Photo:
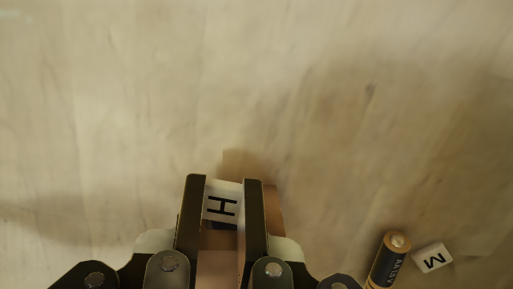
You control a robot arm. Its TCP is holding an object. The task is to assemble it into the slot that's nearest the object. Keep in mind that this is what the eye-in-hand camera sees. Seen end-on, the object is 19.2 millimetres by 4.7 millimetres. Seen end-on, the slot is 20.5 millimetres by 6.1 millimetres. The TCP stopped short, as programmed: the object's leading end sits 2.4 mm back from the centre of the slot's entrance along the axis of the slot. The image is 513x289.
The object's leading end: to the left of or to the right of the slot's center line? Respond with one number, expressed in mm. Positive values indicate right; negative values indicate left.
-6.9

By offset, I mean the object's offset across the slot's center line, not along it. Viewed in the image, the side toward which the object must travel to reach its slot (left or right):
Right

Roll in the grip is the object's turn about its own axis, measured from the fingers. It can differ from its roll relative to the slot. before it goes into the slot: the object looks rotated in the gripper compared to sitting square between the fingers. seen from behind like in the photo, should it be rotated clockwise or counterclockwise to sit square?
counterclockwise

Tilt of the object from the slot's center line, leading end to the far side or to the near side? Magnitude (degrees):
1° to the far side

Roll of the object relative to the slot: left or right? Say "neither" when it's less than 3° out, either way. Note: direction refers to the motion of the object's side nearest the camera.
left

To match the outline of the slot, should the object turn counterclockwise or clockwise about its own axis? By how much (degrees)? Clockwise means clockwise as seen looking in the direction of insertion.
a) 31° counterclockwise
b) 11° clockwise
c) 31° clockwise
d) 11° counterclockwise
d

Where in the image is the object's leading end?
[219, 218]

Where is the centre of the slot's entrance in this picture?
[236, 223]

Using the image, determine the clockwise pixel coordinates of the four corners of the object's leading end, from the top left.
[198, 210], [243, 218], [242, 226], [195, 218]

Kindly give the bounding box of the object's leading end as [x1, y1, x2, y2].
[195, 210, 243, 226]

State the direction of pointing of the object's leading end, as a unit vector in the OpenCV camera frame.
[-0.15, 0.79, 0.60]

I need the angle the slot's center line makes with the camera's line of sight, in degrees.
42

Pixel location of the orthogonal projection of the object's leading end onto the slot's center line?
[236, 219]

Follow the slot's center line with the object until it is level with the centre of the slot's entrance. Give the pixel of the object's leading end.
[219, 222]
